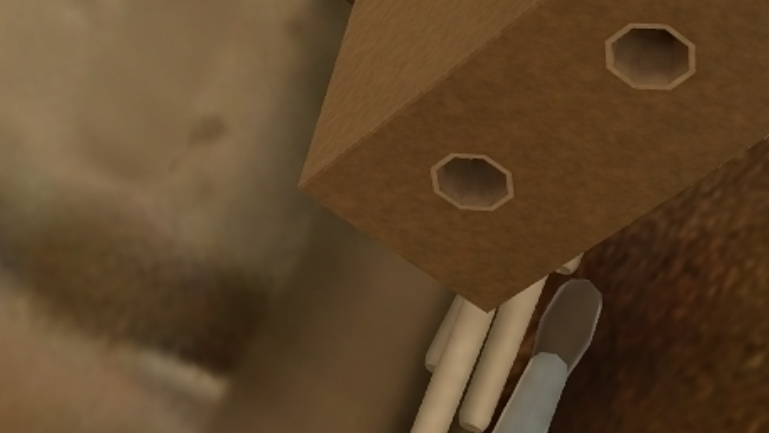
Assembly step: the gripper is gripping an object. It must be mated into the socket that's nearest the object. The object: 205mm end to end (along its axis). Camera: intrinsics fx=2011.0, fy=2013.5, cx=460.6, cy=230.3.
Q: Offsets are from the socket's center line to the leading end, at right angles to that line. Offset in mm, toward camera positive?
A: -2.7 mm
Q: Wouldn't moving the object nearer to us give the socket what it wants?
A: Yes
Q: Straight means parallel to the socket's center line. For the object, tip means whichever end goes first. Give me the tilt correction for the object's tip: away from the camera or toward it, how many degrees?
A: Toward the camera, 14°
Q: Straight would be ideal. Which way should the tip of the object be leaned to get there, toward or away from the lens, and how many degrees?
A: Toward the lens, 14°
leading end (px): x=588, y=279
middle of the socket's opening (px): x=650, y=57
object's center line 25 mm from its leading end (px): x=532, y=405
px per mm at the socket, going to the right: 7.7
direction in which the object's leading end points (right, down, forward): [0.29, -0.53, 0.79]
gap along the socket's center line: 36.4 mm
